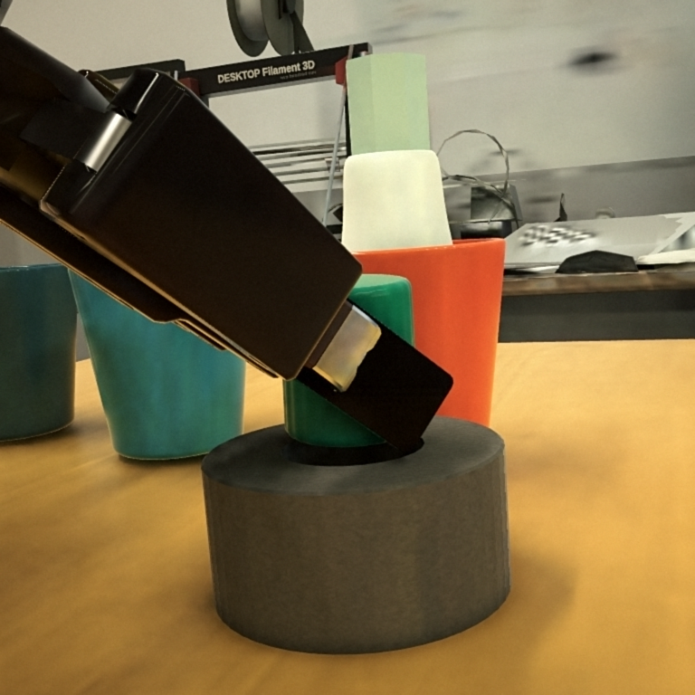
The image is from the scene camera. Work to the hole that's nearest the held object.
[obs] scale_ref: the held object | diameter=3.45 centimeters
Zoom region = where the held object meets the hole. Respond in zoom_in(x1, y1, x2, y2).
zoom_in(200, 300, 470, 570)
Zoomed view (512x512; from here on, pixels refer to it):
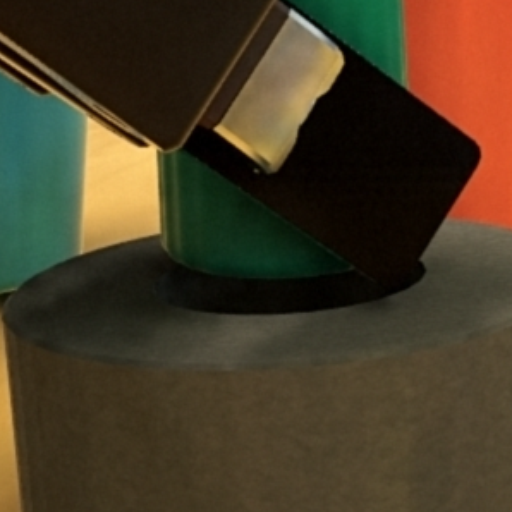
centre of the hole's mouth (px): [289, 276]
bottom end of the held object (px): [289, 243]
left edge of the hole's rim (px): [152, 286]
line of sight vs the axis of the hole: 76°
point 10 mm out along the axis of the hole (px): [284, 204]
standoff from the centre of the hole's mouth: 0.5 cm
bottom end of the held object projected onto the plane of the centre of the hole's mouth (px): [291, 275]
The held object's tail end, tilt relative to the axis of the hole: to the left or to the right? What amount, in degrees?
1° right
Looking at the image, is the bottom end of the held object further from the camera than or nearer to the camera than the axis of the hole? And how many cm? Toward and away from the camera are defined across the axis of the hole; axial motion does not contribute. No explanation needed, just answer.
0.0 cm
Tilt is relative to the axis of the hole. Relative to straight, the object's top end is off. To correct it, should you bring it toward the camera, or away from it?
away
